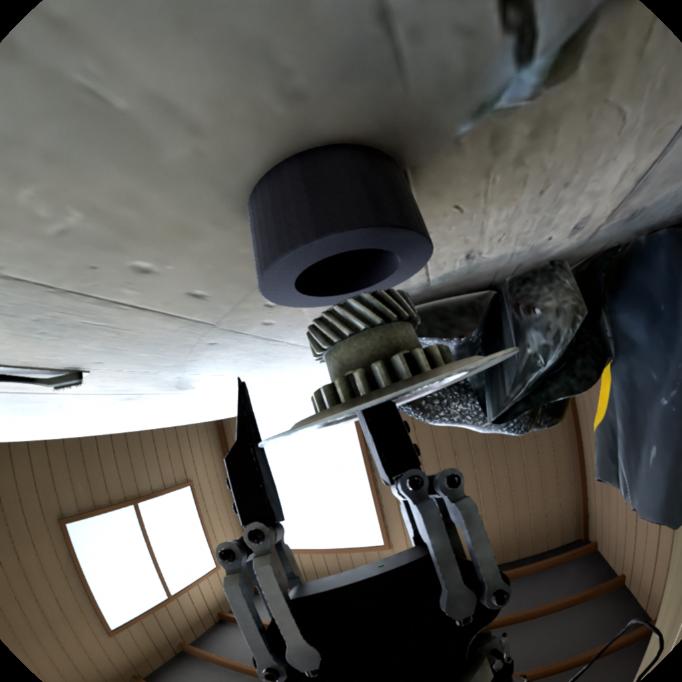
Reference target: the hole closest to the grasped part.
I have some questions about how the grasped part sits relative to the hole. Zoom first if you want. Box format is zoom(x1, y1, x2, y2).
zoom(240, 140, 460, 360)
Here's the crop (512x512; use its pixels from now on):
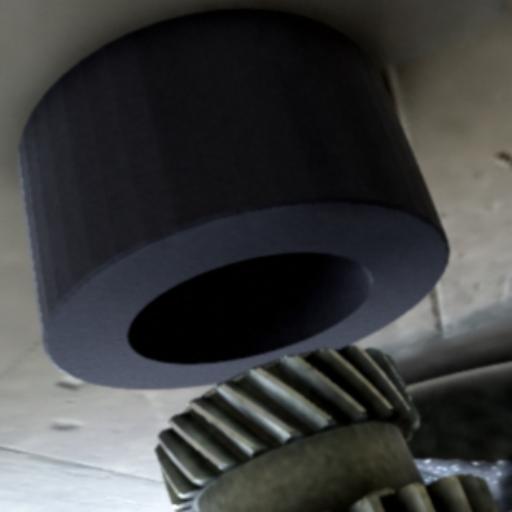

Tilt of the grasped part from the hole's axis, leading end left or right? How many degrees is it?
Left, 6°

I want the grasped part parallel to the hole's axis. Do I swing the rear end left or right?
Left

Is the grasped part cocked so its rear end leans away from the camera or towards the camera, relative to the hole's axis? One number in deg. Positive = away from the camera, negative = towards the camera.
-5

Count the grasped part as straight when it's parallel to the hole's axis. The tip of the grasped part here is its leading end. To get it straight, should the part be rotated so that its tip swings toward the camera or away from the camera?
Toward the camera

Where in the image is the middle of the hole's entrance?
(251, 315)

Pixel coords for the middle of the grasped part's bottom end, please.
(273, 403)

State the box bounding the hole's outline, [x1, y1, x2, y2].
[127, 252, 372, 364]

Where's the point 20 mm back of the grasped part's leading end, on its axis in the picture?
(311, 502)

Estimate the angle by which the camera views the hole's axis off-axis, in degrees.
68°

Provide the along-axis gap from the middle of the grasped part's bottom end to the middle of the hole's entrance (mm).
18 mm

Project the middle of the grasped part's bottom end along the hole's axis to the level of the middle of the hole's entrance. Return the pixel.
(250, 316)

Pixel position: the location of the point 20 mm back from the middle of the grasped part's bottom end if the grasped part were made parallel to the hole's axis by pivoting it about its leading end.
(300, 507)

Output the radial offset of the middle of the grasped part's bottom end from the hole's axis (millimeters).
0 mm
